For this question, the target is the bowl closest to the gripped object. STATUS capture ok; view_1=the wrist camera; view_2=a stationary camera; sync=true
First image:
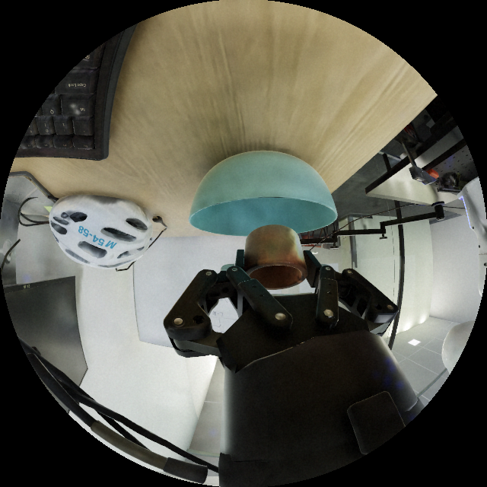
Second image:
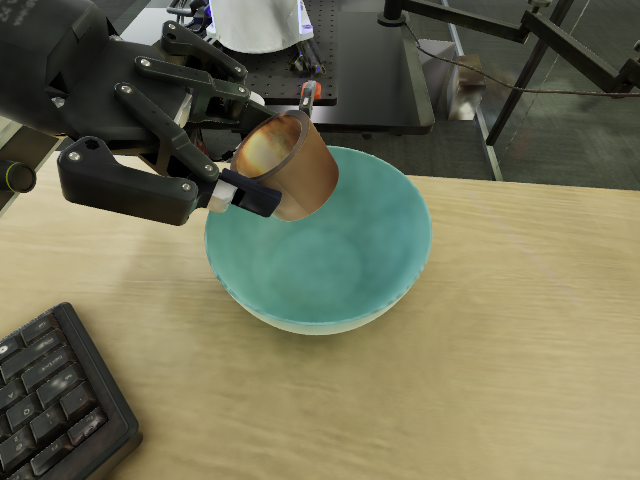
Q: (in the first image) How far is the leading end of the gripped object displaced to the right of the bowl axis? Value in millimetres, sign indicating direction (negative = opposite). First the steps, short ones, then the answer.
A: Leading end at (272, 241), bowl at (263, 224)
Gap along the axis ≈ 22.1 mm
Pushed straight in, it lands at (271, 222)
Its miss has a component of 8.1 px right
Scale that way ≈ 0.87 px/mm
Offset = 8.1 / 0.87 = 9.3 mm
Answer: +9.3
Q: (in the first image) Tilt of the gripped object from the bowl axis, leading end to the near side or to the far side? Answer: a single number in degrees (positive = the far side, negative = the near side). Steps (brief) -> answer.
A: If it were straight, the gripped object would be seen about 83° from end-on
It's seen about 53° from end-on
Its back end leans 83 - 53 = 30° to the near side, so its leading end points to the far side
Answer: +30
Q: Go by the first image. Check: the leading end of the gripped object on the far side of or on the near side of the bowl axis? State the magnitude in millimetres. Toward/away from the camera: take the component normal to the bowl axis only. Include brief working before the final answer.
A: The first image: leading end at (272, 241), bowl at (263, 224)
The second image: leading end at (304, 188), bowl at (319, 218)
Let g be the gap along the axis, d the offset away from the first image's camera, and s the offset to the right in the first image
s ≈ 9.3 mm
In the first image it looks 19.1 mm out along the axis: 0.97 g + 0.22 d - 0.01 s = 19.1
In the second image it looks -10.8 mm across the axis (right is positive): 1.0 d - 0.04 s = -10.8
Solving: g = 22.2 mm, d = -10.4 mm
Answer: Near side, 10.4 mm
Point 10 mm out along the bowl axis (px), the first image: (263, 232)
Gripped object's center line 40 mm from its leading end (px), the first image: (274, 274)
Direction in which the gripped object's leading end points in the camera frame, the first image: [0.05, -0.80, 0.60]
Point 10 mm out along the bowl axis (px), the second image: (319, 209)
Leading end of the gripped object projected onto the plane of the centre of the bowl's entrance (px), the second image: (305, 209)
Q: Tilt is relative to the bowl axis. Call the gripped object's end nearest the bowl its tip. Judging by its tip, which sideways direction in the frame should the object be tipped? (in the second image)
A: Left
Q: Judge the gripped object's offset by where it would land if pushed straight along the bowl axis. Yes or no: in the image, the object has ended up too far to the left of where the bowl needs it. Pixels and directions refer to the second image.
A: Yes
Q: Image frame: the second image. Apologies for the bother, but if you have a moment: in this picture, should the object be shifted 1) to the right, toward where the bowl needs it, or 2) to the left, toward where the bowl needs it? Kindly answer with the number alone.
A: 1
